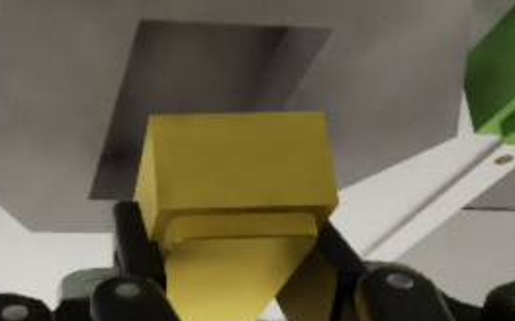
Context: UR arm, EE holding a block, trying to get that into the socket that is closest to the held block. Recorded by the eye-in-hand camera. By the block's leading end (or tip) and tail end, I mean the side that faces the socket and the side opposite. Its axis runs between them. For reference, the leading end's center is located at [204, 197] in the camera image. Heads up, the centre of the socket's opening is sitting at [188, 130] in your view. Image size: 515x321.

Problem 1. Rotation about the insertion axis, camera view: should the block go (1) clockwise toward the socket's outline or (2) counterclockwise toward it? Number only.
1
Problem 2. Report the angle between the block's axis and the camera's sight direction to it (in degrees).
62.5°
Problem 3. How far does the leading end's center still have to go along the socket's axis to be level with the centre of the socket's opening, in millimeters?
14 mm
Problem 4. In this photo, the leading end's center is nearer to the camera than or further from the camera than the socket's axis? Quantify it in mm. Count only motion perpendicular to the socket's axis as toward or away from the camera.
Further, 5 mm
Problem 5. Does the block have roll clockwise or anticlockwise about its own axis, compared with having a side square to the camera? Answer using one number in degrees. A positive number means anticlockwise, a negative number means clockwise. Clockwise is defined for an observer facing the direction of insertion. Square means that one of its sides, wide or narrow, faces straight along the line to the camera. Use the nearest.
-13.2
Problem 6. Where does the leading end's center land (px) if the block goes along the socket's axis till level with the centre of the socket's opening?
[198, 141]
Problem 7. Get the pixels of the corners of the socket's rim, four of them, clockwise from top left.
[139, 18], [334, 28], [220, 202], [87, 200]
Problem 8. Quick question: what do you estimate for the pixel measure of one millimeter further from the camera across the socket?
2.4
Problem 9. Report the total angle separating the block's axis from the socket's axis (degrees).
0.7°
